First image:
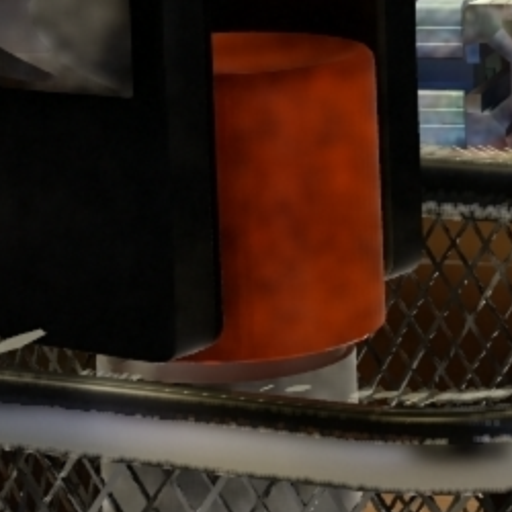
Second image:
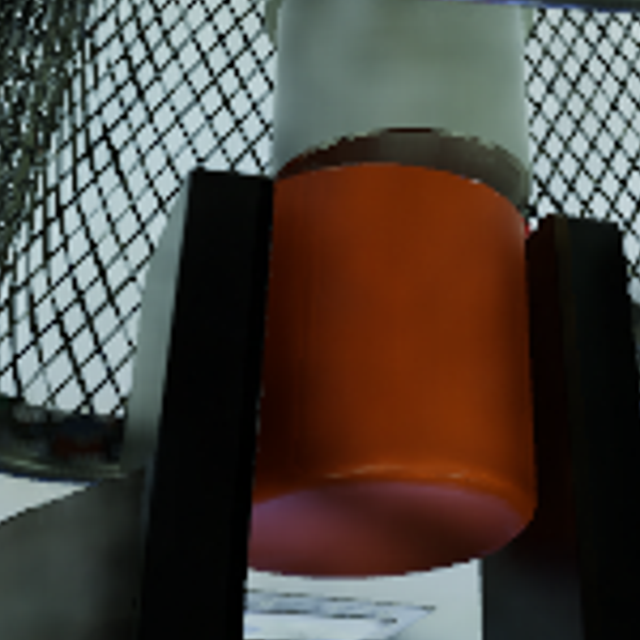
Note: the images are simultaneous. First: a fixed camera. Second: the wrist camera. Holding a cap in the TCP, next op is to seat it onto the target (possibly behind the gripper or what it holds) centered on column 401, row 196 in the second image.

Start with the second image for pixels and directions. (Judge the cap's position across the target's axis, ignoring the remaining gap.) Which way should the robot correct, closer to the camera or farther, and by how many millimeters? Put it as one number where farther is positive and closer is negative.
-1.9 mm
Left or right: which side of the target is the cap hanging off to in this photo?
left
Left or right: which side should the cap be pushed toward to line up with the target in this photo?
right
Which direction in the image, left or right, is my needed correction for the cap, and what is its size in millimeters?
Right, 2.5 mm
